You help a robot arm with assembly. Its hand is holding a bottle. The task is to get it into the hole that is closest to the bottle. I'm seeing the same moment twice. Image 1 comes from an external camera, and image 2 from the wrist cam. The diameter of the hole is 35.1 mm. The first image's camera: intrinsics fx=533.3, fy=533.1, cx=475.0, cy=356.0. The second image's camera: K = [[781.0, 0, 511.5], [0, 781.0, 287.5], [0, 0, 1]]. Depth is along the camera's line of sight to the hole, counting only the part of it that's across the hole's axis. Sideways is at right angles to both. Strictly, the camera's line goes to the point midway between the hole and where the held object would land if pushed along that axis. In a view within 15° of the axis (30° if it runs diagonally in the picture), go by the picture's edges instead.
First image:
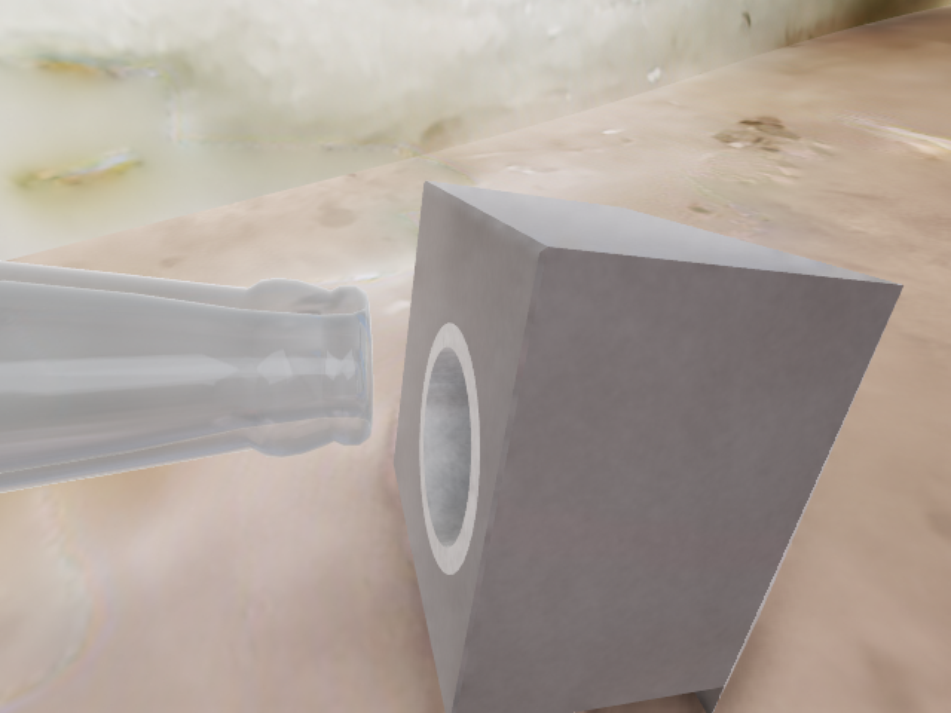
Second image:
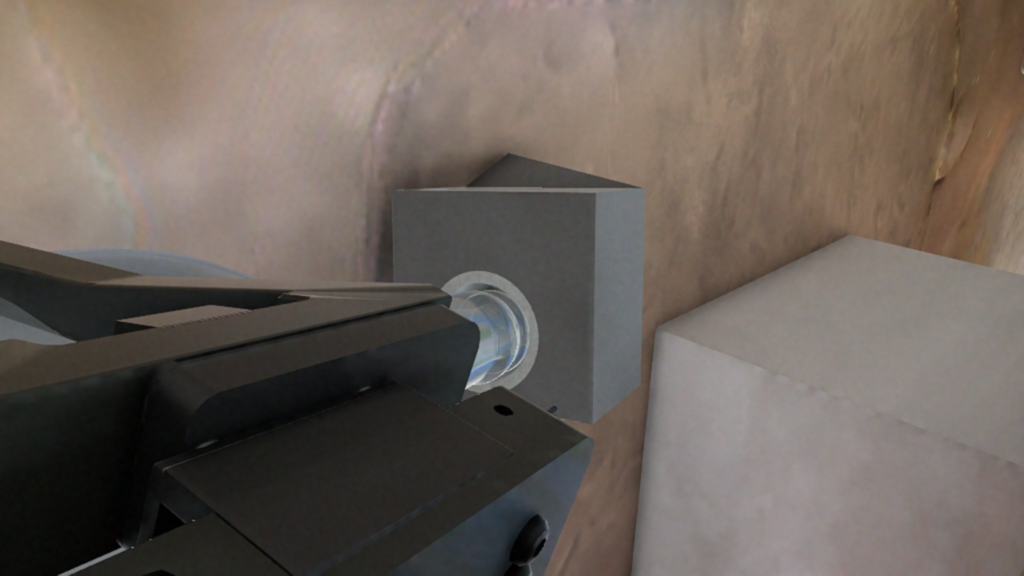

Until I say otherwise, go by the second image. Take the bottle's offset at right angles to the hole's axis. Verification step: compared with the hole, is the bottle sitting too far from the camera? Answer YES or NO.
NO
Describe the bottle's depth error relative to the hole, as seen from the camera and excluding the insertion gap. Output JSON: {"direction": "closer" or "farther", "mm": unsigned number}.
{"direction": "closer", "mm": 13.8}
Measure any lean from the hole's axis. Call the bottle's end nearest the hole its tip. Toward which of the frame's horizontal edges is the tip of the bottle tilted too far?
Toward the bottom edge
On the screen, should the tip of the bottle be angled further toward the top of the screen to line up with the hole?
Yes
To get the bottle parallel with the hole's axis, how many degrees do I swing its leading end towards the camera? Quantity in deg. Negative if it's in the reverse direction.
-4
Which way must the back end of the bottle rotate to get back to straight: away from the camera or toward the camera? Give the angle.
Toward the camera, 4°
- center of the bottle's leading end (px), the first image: (369, 365)
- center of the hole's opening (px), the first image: (443, 444)
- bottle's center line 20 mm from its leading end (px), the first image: (244, 368)
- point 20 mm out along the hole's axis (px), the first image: (328, 445)
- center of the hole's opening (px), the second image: (481, 333)
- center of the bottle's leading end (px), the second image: (496, 330)
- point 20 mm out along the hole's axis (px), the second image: (452, 344)
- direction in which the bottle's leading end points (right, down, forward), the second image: [0.52, -0.11, 0.85]
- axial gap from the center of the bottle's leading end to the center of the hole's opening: 13.7 mm
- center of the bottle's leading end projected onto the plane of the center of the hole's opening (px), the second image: (515, 323)
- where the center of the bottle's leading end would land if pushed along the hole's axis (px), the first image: (447, 367)
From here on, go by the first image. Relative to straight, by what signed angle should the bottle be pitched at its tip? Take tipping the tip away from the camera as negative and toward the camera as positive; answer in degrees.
-3°
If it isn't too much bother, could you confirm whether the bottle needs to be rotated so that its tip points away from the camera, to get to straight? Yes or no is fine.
Yes
